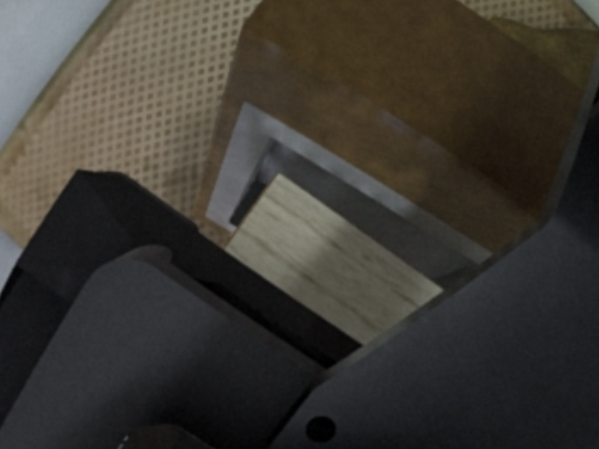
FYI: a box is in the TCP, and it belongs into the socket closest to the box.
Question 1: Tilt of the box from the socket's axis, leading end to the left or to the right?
Right
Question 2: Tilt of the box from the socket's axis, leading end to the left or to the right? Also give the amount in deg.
Right, 3°
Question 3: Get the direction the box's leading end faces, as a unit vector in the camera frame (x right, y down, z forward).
[0.51, -0.75, 0.42]
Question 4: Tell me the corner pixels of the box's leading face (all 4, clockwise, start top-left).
[278, 169], [515, 340], [391, 366], [224, 252]
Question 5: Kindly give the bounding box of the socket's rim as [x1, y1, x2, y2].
[228, 136, 528, 326]
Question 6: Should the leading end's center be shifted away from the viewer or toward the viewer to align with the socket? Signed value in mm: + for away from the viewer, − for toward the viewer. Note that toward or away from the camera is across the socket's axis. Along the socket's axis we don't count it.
-4
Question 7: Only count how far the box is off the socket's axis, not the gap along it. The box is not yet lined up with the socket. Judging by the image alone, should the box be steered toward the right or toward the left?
Toward the left
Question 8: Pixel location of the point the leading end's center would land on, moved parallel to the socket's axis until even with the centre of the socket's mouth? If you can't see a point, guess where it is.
[362, 262]
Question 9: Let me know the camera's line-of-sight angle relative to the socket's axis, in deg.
70°
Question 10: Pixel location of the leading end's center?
[348, 291]
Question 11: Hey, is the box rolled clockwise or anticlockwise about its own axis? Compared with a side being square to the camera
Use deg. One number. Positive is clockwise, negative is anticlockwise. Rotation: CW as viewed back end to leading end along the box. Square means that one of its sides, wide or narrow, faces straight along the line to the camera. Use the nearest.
+12
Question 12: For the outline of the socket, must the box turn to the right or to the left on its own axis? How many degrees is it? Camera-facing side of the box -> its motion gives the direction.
Left, 1°
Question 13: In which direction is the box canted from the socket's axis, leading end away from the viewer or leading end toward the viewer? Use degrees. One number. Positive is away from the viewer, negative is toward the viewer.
+5
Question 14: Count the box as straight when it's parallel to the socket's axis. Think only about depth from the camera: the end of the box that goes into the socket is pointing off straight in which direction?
Away from the camera
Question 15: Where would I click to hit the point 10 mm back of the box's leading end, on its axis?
[334, 315]
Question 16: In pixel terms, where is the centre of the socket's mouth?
[355, 254]
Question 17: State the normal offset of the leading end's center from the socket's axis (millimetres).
5 mm
